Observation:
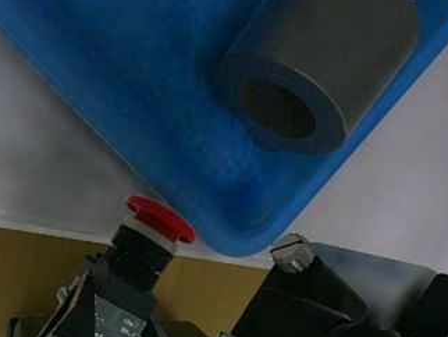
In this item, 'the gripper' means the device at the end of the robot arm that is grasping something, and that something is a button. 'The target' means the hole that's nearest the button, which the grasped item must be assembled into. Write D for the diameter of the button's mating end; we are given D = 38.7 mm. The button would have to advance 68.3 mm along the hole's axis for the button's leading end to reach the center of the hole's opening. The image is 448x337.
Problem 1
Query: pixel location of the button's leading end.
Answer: (166, 209)

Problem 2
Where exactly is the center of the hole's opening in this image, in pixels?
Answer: (274, 110)

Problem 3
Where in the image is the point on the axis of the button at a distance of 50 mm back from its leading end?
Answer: (112, 296)

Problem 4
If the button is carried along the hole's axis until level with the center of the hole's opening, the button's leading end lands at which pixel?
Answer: (253, 89)

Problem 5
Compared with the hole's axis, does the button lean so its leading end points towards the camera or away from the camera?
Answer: Away

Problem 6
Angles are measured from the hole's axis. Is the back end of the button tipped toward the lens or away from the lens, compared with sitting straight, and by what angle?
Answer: Toward the lens, 4.7°

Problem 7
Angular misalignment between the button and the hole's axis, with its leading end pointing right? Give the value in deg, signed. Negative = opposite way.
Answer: -3.9

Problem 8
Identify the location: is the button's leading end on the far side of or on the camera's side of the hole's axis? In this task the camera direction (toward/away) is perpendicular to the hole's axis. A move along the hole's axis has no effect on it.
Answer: Camera's side

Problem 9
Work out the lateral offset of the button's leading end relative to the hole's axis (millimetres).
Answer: 15.1 mm
